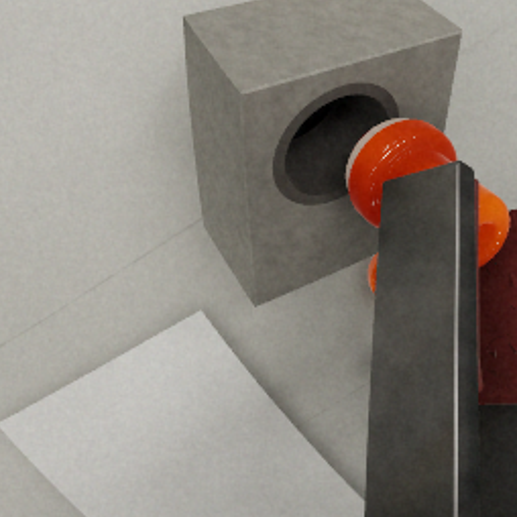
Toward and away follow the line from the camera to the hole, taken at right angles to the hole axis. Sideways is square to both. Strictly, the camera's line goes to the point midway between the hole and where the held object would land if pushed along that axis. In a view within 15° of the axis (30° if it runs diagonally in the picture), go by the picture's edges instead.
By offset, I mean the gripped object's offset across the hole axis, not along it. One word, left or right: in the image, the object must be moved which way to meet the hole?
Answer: left

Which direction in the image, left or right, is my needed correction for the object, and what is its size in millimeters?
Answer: Left, 5.6 mm

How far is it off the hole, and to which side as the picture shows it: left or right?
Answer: 5.6 mm to the right

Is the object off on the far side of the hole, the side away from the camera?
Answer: Yes

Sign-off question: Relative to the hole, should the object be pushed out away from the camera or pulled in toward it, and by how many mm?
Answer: In toward the camera, 10.7 mm

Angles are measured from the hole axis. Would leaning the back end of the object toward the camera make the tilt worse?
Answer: Yes

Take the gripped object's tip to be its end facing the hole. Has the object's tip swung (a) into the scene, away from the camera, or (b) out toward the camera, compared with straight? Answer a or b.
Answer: a

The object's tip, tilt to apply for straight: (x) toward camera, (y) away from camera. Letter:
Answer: x
